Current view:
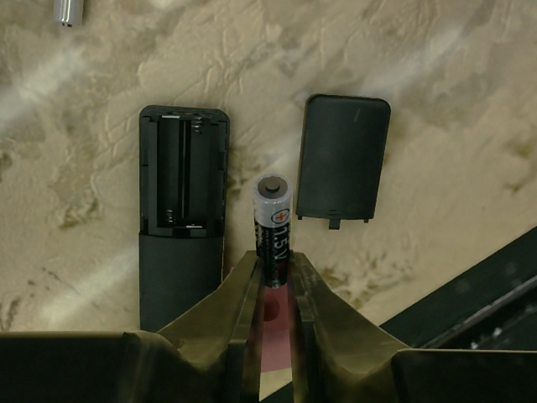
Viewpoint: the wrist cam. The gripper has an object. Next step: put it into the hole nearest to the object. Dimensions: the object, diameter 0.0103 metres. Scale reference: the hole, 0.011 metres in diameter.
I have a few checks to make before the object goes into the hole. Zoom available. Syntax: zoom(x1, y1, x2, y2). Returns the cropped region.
zoom(190, 180, 340, 330)
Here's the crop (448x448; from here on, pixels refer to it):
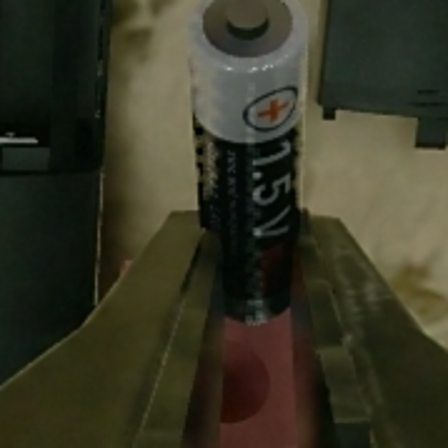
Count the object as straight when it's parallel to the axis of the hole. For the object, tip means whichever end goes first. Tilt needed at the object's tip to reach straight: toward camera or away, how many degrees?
Toward, 3°
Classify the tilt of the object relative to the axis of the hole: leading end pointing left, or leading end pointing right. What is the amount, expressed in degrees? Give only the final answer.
8° right
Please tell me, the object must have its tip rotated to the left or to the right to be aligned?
To the left.
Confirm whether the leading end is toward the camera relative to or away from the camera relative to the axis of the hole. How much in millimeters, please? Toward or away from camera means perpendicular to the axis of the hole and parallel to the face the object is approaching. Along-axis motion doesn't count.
0.3 mm toward
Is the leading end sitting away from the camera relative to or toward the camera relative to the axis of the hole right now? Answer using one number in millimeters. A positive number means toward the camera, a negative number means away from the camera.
+0.3
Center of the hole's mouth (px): (224, 380)
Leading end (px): (251, 283)
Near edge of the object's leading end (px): (240, 325)
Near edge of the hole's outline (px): (213, 421)
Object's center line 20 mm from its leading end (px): (249, 178)
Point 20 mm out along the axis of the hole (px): (247, 295)
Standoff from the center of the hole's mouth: 23.1 mm
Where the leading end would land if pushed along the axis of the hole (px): (224, 383)
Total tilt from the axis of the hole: 9°
